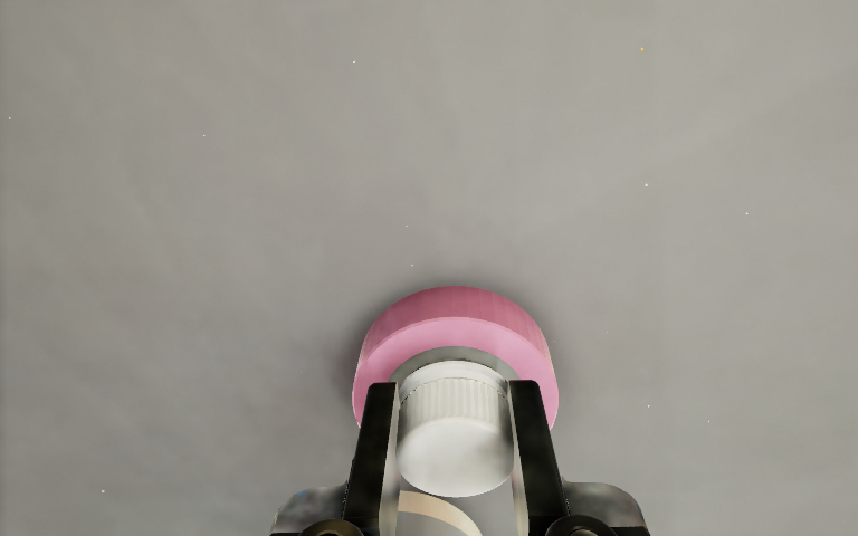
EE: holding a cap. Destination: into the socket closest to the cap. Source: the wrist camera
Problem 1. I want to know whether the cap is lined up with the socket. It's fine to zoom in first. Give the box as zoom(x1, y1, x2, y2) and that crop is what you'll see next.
zoom(320, 236, 620, 536)
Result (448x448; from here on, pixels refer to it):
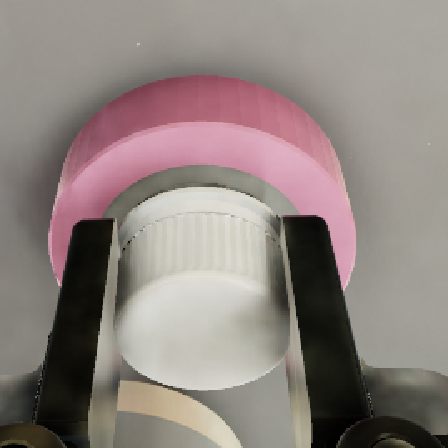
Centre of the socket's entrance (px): [201, 254]
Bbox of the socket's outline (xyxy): [114, 182, 289, 319]
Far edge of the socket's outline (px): [202, 319]
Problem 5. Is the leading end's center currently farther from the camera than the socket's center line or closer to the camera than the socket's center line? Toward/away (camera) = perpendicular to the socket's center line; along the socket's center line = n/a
Closer
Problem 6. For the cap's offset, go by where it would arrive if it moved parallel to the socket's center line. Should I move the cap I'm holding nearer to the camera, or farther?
I should move it farther.
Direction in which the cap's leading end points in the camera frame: [0.02, -0.57, 0.82]
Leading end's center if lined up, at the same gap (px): [201, 294]
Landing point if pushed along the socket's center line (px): [201, 210]
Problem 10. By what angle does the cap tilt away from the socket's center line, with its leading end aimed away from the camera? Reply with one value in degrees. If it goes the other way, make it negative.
-8
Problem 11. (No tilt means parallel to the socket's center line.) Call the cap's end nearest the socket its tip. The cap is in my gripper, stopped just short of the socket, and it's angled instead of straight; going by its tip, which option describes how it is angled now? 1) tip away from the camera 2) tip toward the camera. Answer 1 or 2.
2
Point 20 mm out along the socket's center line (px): [202, 343]
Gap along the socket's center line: 9.8 mm
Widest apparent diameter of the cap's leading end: 179 px
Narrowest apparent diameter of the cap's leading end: 123 px
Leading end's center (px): [201, 249]
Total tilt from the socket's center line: 8 deg
